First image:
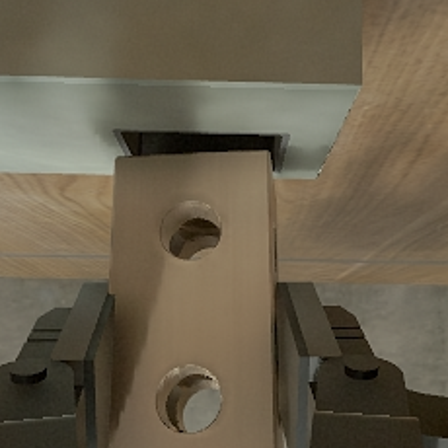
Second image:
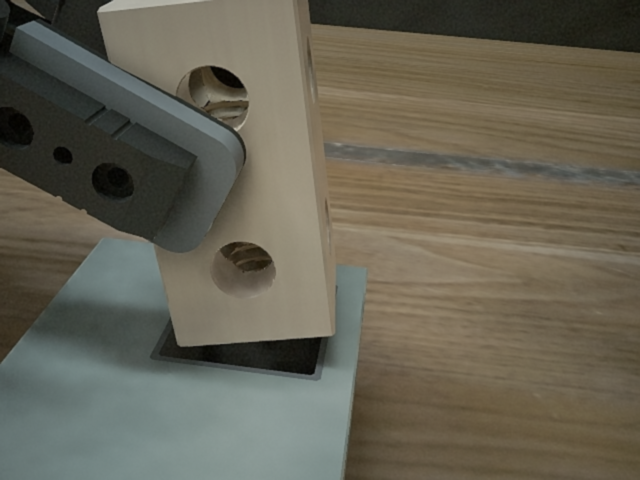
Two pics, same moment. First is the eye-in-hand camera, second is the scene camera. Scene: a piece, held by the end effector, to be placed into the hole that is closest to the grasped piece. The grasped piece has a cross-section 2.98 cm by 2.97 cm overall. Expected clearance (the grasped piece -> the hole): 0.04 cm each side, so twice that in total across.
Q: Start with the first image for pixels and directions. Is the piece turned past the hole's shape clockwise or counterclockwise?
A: counterclockwise

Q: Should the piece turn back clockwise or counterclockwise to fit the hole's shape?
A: clockwise

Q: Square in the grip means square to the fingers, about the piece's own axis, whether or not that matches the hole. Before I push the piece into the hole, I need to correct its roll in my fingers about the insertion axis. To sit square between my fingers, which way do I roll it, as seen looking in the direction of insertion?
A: Clockwise

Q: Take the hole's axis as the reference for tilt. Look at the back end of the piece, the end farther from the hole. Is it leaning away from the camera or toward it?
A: Toward it

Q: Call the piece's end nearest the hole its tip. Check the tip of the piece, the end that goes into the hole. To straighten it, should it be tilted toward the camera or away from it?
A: Toward the camera

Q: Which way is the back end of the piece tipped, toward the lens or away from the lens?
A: Toward the lens

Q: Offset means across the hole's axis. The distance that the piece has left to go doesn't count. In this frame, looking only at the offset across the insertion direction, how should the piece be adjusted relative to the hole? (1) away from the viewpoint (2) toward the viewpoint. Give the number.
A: 2

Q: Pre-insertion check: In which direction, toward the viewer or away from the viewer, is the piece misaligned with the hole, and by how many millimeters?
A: Away from the viewer, 2.5 mm
